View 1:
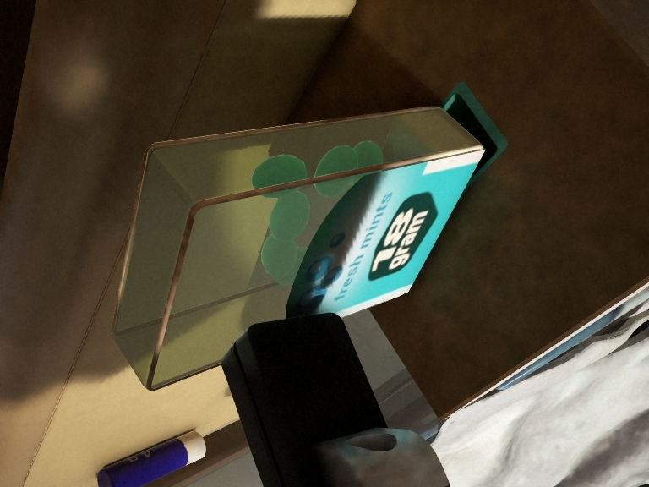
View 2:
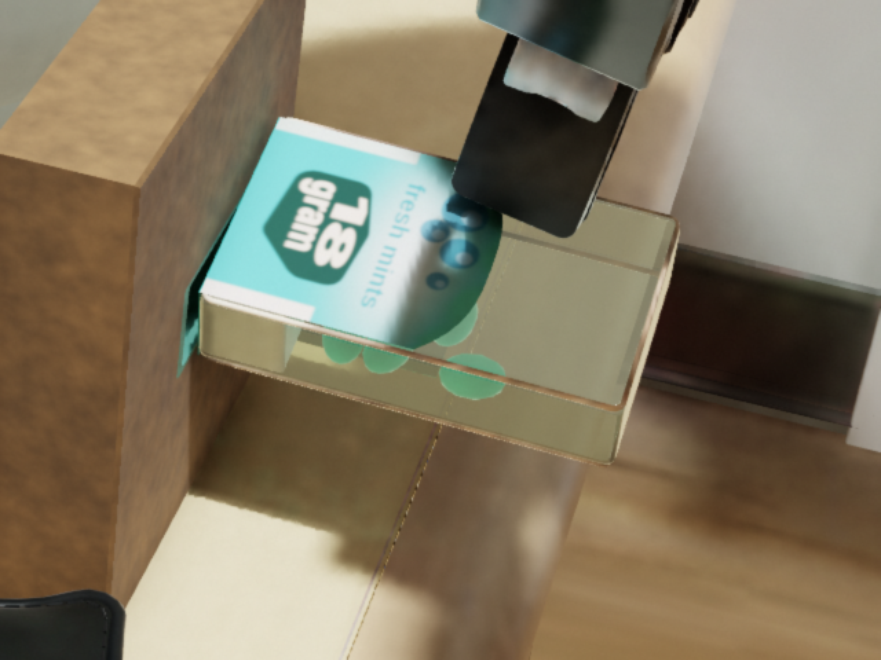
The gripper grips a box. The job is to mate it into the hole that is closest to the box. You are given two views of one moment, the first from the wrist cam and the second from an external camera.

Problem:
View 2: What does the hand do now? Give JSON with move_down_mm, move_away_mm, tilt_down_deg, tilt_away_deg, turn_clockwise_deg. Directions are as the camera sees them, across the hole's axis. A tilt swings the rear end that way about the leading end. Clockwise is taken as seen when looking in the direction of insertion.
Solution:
{"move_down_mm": 4.1, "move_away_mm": 1.2, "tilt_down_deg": -1, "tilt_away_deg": 0, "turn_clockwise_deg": 14}
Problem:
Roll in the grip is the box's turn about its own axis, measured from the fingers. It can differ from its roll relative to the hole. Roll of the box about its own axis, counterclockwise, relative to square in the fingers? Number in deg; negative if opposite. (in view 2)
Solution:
15.6
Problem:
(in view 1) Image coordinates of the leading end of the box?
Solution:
(422, 204)
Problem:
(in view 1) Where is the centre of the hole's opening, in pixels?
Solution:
(419, 185)
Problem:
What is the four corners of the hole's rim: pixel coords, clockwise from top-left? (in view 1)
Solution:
(456, 90), (500, 147), (388, 265), (355, 215)
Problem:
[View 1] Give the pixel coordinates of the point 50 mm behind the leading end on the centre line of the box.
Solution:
(238, 256)
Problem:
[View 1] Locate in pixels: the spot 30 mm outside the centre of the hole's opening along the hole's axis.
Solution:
(319, 213)
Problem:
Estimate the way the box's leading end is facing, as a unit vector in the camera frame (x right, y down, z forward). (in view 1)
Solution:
[0.74, -0.22, 0.64]
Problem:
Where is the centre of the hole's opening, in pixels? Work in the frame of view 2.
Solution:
(227, 256)
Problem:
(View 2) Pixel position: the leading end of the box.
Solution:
(239, 233)
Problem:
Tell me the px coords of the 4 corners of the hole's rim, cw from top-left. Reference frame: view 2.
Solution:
(270, 151), (262, 227), (181, 368), (188, 289)
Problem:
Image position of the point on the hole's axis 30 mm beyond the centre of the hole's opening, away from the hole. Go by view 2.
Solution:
(404, 299)
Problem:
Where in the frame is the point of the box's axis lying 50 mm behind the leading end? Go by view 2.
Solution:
(536, 309)
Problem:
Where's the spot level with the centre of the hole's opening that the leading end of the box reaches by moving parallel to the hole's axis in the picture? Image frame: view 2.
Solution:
(231, 232)
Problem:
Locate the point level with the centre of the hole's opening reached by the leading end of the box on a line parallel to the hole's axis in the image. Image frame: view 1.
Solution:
(426, 203)
